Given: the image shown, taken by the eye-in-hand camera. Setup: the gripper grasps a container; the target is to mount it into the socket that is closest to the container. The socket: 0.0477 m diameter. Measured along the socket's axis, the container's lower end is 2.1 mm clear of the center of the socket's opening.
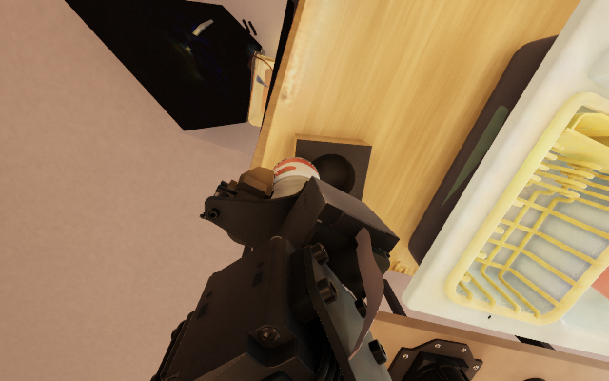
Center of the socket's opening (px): [329, 179]
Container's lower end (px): [294, 181]
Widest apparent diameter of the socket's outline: 52 px
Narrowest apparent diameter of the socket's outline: 48 px
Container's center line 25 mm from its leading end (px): [295, 191]
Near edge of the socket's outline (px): [322, 155]
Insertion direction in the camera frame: [-0.08, -0.36, 0.93]
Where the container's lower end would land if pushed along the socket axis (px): [294, 180]
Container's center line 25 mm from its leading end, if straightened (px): [295, 191]
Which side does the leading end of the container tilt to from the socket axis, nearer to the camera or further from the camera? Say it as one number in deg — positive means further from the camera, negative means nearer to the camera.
1.3
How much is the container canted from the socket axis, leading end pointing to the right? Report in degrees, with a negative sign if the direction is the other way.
1.0
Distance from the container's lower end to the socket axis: 3.29 cm
